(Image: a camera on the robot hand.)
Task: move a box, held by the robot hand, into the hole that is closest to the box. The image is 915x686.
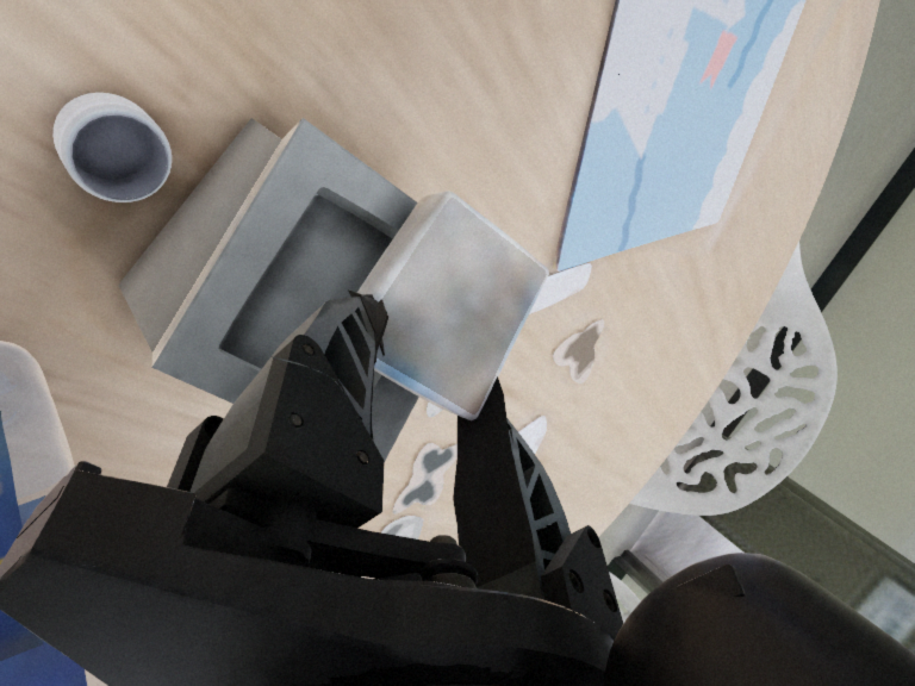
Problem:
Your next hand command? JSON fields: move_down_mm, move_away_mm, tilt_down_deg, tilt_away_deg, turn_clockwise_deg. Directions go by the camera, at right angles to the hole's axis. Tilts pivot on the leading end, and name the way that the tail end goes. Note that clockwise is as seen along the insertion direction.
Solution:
{"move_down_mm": 4.5, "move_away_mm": -30.8, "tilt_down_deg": 2, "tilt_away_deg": -5, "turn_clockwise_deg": -4}
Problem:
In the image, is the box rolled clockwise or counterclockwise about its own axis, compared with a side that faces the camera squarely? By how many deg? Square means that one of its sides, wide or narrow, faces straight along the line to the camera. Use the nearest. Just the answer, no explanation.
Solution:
clockwise, 31°
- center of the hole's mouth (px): (339, 302)
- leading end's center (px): (429, 302)
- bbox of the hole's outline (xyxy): [215, 175, 443, 419]
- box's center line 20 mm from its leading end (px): (459, 304)
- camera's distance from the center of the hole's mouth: 19.8 cm
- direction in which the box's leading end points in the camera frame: [-0.54, -0.09, 0.83]
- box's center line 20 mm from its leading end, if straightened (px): (454, 305)
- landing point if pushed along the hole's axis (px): (422, 301)
